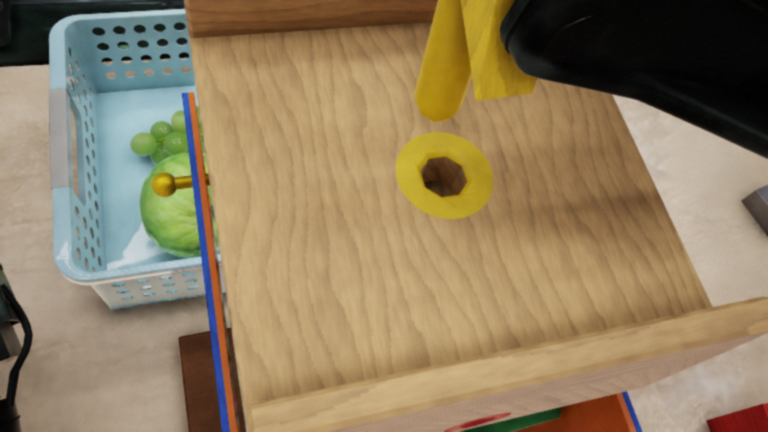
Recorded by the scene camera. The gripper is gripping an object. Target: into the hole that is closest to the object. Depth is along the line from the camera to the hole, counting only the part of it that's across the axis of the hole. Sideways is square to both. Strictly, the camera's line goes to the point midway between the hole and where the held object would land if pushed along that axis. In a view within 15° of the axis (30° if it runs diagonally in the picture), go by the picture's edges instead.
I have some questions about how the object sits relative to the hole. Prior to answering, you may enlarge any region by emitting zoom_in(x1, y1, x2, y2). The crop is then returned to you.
zoom_in(270, 10, 520, 260)
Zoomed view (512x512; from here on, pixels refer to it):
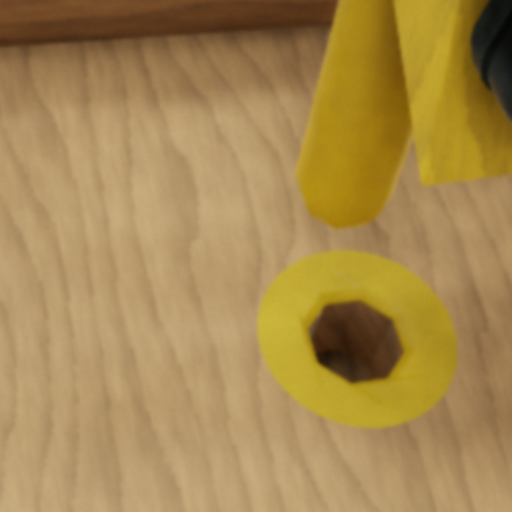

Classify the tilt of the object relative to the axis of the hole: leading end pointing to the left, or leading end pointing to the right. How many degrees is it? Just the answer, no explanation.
Right, 3 degrees

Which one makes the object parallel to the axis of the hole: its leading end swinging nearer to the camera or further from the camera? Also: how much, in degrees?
Further, 2 degrees

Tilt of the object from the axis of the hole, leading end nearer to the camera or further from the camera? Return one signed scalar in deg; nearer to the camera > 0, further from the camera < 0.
2

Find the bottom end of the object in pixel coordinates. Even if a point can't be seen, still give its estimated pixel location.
(338, 200)

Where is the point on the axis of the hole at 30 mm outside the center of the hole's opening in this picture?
(435, 178)

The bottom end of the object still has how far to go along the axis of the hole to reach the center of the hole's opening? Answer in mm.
15.2 mm

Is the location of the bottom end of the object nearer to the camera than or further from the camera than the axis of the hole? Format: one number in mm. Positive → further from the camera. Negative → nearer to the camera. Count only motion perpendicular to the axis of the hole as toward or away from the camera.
4.8

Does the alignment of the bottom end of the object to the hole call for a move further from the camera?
No

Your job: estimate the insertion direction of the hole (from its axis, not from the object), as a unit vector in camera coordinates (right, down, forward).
[-0.17, 0.45, 0.88]

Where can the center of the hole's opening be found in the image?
(358, 335)

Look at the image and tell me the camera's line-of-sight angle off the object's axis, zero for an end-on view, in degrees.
42 degrees

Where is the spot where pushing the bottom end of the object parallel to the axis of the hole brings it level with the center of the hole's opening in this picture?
(308, 277)
